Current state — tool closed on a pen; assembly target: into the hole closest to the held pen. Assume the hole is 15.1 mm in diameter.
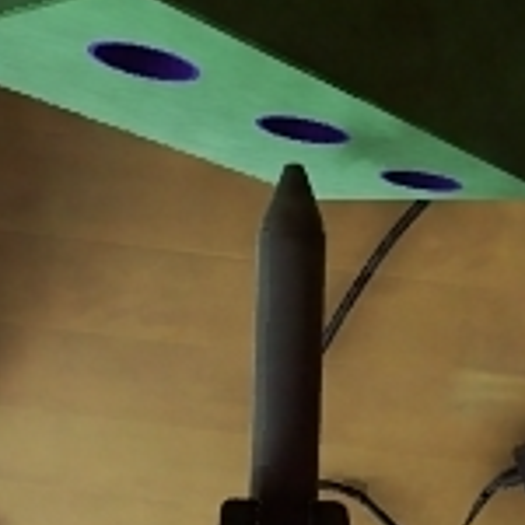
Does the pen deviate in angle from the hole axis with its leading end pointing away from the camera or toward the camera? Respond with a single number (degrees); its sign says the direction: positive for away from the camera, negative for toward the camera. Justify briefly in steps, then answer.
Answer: If it were straight, the pen would be seen about 78° from end-on
It's seen about 78° from end-on
Its tail end leans 78 - 78 = 0°
Final answer: 0
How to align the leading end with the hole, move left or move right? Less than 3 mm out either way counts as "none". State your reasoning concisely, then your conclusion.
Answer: Leading end at [294, 162], hole at [302, 130]
Gap along the axis ≈ 5.6 mm
Pushed straight in, it lands at [299, 130]
Its miss has a component of 2.9 px left
Scale that way ≈ 5.73 px/mm
Offset = 2.9 / 5.73 = 0.5 mm
Final answer: none
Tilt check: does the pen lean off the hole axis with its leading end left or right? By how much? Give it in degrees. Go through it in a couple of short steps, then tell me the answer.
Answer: Leading end at [294, 162]
50 mm back along its center line: [285, 447]
If it were straight, that would be at [246, 443]
The difference has a component of 38.9 px right
At about 5.69 px/mm, that's 38.9 / 5.69 = 6.8 mm
Its tail end leans asin(6.8 / 50) = 8° that way, so its leading end points left
Final answer: Left, 8 degrees
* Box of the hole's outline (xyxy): [260, 117, 345, 143]
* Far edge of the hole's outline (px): [301, 140]
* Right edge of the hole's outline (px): [345, 138]
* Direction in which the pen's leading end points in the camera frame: [0.03, -1.00, -0.01]
